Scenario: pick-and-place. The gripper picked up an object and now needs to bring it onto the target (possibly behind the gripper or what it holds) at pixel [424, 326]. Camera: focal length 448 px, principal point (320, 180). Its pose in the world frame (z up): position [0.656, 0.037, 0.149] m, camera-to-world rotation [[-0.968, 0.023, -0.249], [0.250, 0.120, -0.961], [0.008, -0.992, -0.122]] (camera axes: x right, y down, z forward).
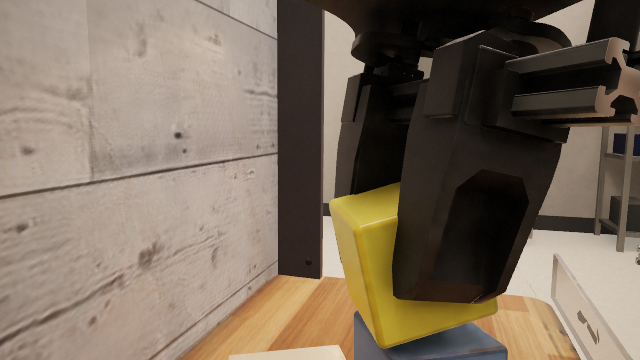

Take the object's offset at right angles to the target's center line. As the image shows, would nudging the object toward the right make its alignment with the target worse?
No
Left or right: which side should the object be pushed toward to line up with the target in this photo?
right
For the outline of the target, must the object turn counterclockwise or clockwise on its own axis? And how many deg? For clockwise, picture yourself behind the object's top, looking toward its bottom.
Counterclockwise, 5°
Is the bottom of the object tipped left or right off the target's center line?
Right
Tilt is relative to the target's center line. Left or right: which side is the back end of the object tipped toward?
Left
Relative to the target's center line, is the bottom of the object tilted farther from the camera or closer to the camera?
Farther
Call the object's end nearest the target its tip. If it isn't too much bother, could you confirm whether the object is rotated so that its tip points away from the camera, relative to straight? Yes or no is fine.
Yes
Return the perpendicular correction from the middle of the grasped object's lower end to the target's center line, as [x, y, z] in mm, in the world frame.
[-2.0, 0.3, 0.0]
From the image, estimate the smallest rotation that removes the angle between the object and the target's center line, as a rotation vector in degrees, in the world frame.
[1, -14, 0]
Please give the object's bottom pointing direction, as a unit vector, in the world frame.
[-0.24, -0.02, -0.97]
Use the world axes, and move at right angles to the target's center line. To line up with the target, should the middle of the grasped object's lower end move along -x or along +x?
-x
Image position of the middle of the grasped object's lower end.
(417, 305)
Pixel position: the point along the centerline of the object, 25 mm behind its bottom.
(399, 213)
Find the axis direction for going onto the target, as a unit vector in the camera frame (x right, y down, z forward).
[-0.01, 0.99, 0.12]
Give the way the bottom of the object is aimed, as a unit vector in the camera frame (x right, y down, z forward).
[0.22, 0.96, 0.20]
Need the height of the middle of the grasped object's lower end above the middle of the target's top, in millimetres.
5.6 mm
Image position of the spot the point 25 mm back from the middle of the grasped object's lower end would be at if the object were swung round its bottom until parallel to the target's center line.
(420, 209)
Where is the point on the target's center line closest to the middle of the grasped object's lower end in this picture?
(425, 305)
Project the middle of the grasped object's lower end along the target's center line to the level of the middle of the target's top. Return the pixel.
(416, 326)
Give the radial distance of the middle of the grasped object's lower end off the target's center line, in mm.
2.0 mm
